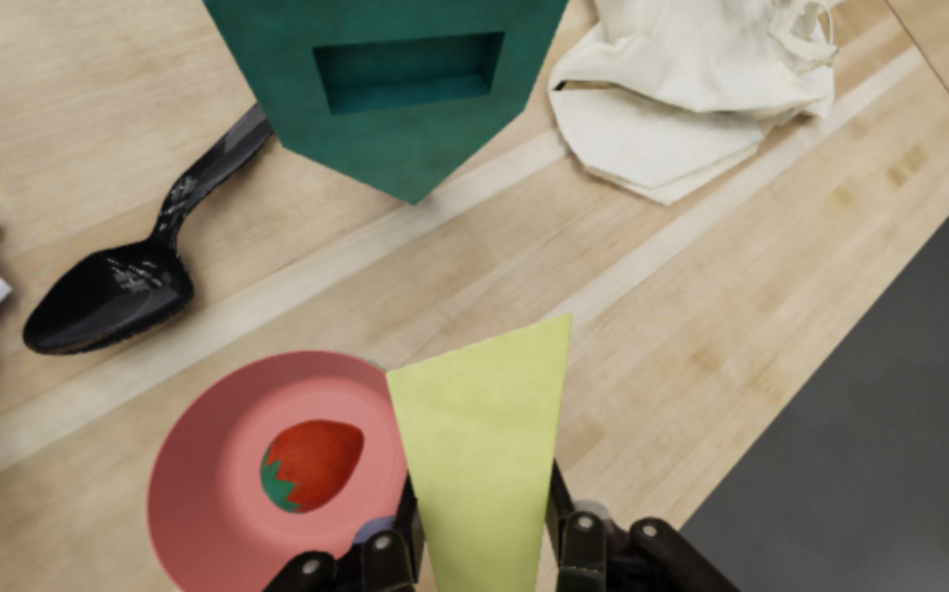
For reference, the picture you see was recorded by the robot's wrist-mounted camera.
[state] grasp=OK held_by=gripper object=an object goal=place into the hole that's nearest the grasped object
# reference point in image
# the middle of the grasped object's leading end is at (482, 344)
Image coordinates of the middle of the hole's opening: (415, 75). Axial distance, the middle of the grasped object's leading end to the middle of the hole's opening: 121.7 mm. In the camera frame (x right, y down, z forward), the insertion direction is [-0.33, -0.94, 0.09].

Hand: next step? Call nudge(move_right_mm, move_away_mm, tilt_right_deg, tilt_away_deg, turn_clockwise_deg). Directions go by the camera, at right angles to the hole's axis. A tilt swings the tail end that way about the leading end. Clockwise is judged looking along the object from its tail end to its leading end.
nudge(10.8, -7.6, 1, 3, 11)
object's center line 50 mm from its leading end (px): (519, 459)
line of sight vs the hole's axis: 51°
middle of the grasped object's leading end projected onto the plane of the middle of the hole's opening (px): (396, 93)
